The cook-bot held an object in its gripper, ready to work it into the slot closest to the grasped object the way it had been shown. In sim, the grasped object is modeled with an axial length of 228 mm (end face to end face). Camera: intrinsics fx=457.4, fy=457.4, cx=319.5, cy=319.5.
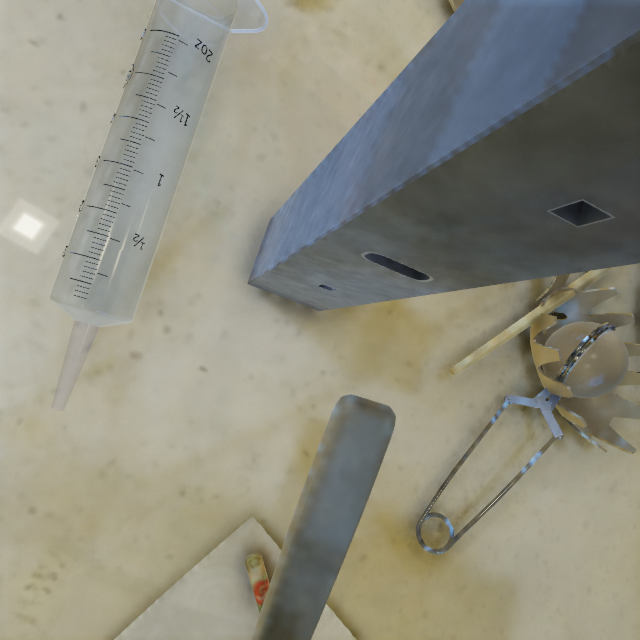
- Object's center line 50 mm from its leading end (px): (291, 609)
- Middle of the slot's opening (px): (397, 267)
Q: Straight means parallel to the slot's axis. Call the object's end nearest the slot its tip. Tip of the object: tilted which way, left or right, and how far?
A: 3.7° to the right
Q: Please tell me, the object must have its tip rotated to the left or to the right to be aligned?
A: To the left.
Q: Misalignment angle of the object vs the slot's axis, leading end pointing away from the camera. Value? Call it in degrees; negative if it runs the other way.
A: -9.2
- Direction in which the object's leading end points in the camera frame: [0.35, -0.94, -0.04]
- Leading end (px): (371, 400)
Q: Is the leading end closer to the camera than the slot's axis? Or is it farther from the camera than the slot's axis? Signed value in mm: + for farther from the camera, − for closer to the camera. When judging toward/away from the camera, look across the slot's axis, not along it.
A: -6.0
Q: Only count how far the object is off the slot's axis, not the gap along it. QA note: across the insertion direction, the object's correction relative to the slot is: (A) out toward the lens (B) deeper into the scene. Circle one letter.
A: B
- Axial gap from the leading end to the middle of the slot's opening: 32.3 mm
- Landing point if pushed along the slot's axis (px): (412, 263)
